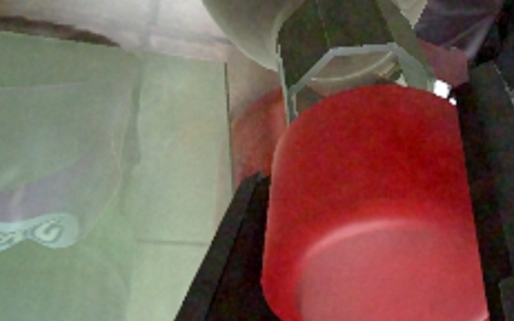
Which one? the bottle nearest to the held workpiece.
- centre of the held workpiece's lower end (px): (379, 160)
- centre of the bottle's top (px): (362, 109)
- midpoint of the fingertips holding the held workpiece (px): (386, 166)
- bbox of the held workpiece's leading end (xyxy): [277, 79, 479, 227]
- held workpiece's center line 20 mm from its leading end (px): (390, 272)
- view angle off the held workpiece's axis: 44°
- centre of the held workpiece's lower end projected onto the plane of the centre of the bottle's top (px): (365, 116)
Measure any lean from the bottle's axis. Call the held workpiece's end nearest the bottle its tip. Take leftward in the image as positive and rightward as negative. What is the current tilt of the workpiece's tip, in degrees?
-9°
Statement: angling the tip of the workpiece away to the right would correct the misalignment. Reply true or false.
false
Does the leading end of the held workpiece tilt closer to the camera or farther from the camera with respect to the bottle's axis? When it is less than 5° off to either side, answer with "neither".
neither
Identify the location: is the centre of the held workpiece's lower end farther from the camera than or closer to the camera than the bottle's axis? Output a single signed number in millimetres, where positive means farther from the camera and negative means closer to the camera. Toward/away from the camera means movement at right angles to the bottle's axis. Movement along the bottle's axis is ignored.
1.5
